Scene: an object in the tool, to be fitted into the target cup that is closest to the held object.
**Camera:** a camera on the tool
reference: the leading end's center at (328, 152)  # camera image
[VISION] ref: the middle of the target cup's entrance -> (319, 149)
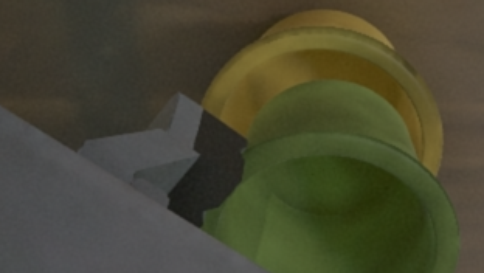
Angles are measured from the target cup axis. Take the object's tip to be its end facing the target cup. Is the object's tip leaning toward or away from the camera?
It's leaning toward the camera.
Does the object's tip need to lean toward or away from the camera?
It needs to lean away from the camera.
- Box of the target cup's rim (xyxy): [216, 50, 423, 237]
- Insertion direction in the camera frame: [0.01, -0.48, 0.88]
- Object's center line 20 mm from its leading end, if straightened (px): (325, 195)
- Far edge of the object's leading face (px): (323, 220)
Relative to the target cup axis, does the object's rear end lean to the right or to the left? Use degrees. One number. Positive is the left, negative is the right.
-1
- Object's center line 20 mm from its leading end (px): (327, 201)
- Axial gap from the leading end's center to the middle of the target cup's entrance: 3 mm
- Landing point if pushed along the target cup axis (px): (328, 145)
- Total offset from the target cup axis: 2 mm
